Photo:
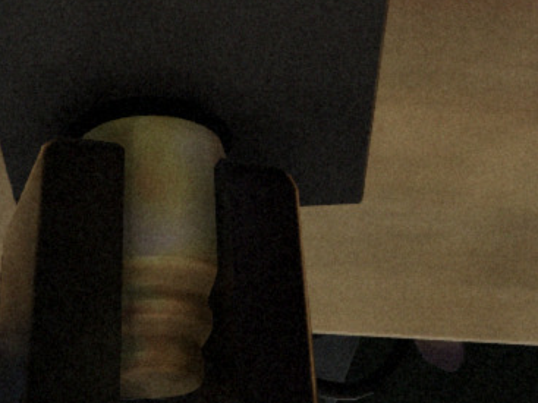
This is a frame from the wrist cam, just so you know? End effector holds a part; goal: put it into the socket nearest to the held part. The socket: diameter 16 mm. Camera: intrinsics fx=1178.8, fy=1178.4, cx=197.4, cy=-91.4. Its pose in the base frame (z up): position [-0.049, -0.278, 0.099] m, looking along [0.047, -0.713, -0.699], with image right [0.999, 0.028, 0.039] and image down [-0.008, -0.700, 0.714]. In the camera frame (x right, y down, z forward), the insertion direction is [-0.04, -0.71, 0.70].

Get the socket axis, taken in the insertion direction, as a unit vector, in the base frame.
[0.00, 0.00, -1.00]
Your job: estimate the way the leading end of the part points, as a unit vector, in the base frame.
[0.01, 0.14, -0.99]
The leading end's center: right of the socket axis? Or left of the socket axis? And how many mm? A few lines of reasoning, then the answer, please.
Leading end at (150, 146), socket at (147, 145)
Gap along the axis ≈ 3.1 mm
Pushed straight in, it lands at (149, 117)
Its miss has a component of 2.6 px right
Scale that way ≈ 10.7 px/mm
Offset = 2.6 / 10.7 = 0.2 mm
Final answer: Right, 0.2 mm
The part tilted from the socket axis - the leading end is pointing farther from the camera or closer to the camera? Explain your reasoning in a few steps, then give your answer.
Leading end at (150, 146)
20 mm back along its center line: (149, 376)
If it were straight, that would be at (153, 364)
The difference has a component of 14.6 px farther from the camera
At about 5.31 px/mm, that's 14.6 / 5.31 = 2.7 mm
Its back end leans asin(2.7 / 20) = 8° that way, so its leading end points closer to the camera
Final answer: Closer
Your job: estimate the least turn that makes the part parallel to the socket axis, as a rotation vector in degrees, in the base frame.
[-8, 1, 0]
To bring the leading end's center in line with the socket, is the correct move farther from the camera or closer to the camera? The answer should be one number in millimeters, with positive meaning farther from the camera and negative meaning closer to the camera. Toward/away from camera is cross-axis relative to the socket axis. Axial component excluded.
4.6
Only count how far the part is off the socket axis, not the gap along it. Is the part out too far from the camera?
No
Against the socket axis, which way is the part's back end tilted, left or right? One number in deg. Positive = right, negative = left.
-1
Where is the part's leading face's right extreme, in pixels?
(225, 145)
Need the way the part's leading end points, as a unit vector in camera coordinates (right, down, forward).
[-0.02, -0.80, 0.60]
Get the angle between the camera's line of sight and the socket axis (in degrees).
57°
